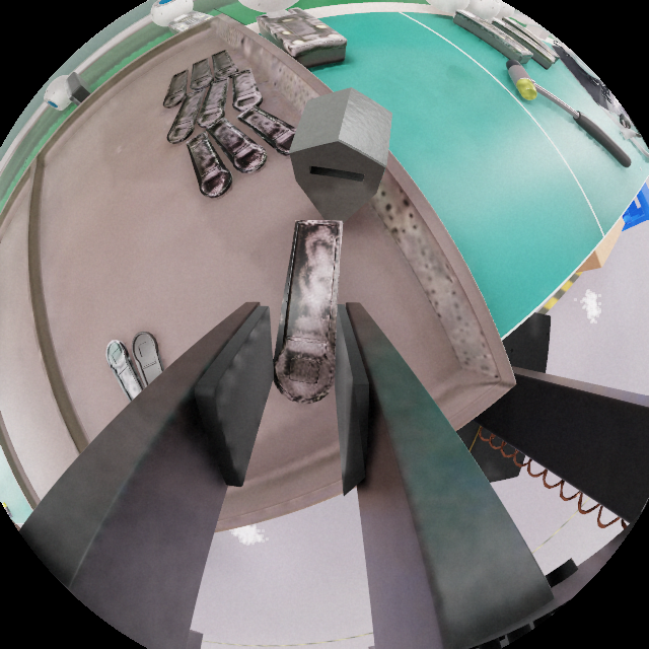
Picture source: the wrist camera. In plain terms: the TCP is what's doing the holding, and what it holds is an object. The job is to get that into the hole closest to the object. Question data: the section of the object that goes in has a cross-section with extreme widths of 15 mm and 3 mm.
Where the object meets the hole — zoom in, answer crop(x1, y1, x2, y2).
crop(190, 80, 480, 370)
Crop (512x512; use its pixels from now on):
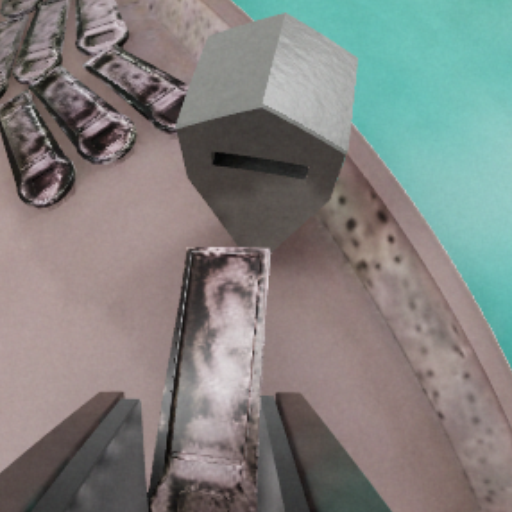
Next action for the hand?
Tilt the object's back end 5° left, pivoting on its leading end. Turn it 9° clockwise, as seen from its back end. Move the object 2 mm right and 8 mm toward the camera. Then guide it straight in.
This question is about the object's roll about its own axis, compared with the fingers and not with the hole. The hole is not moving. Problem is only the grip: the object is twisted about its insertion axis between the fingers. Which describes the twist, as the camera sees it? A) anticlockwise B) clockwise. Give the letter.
A
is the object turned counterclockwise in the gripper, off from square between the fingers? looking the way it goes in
yes
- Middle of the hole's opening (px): [259, 164]
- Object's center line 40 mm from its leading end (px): [205, 478]
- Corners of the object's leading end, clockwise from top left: [186, 246], [269, 247], [270, 254], [191, 252]
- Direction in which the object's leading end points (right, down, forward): [0.10, -1.00, -0.01]
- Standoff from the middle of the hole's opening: 14 mm
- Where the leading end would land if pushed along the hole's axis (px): [242, 186]
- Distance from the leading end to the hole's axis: 9 mm
